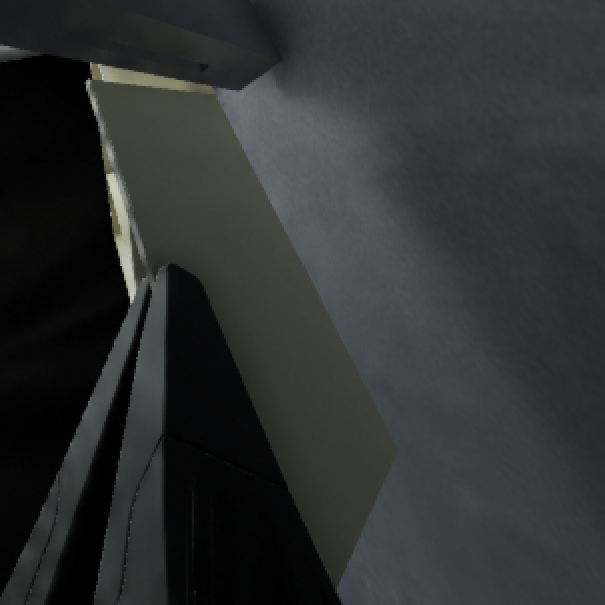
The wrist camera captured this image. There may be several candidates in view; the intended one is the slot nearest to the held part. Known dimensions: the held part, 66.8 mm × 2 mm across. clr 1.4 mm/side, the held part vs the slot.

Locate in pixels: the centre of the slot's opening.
[147, 55]
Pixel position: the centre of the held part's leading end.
[160, 89]
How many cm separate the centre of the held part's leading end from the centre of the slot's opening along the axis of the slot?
1.15 cm
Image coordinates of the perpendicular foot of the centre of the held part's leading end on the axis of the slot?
[156, 82]
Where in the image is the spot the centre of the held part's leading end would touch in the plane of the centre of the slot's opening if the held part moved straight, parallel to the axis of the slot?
[150, 62]
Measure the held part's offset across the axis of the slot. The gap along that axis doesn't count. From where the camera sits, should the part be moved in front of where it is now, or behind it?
in front
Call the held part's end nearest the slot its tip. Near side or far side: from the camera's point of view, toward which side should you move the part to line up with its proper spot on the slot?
Near side
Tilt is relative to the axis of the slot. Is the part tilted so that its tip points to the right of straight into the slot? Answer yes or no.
no
